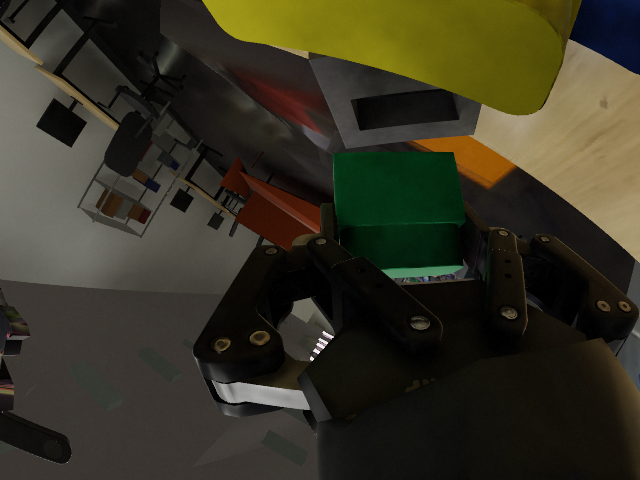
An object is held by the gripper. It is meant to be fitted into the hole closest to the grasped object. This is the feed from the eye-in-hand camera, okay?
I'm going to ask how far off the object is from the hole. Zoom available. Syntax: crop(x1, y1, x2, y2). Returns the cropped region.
crop(190, 0, 520, 330)
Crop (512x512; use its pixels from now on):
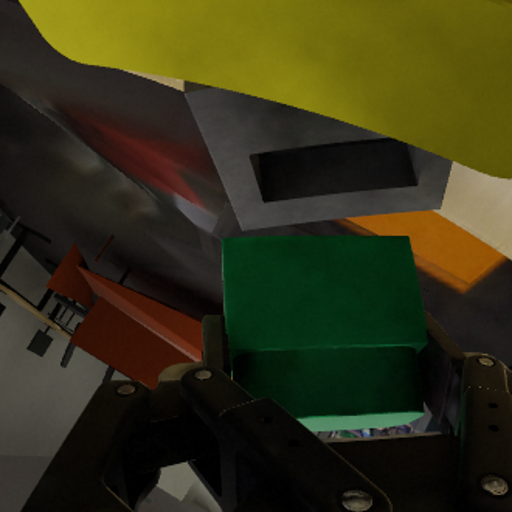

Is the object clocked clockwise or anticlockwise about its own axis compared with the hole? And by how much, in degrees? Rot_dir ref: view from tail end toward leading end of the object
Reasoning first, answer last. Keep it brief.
Across its leading end, its midline runs from x=222, y=260 to x=396, y=257
Matched to the hole, that would run from x=224, y=269 to x=400, y=248
So it's rolled about 13° clockwise
Answer: 13° clockwise

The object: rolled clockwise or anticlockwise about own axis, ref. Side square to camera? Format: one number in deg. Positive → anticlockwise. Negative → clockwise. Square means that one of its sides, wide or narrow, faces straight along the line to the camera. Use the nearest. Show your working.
Across its leading end, its midline runs from x=222, y=260 to x=396, y=257
Square to the camera, that would run from x=224, y=268 to x=400, y=248
So it's rolled about 12° clockwise
Answer: -12

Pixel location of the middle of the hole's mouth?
x=339, y=169

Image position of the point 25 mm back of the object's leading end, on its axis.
x=320, y=324

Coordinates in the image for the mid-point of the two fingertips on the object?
x=317, y=335

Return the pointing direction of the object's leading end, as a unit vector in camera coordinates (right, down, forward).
[-0.03, -0.96, 0.27]

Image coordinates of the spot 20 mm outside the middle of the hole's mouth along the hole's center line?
x=347, y=213

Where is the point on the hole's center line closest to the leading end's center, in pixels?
x=354, y=254

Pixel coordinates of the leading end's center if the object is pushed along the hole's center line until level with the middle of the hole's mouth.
x=300, y=172

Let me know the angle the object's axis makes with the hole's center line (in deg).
1
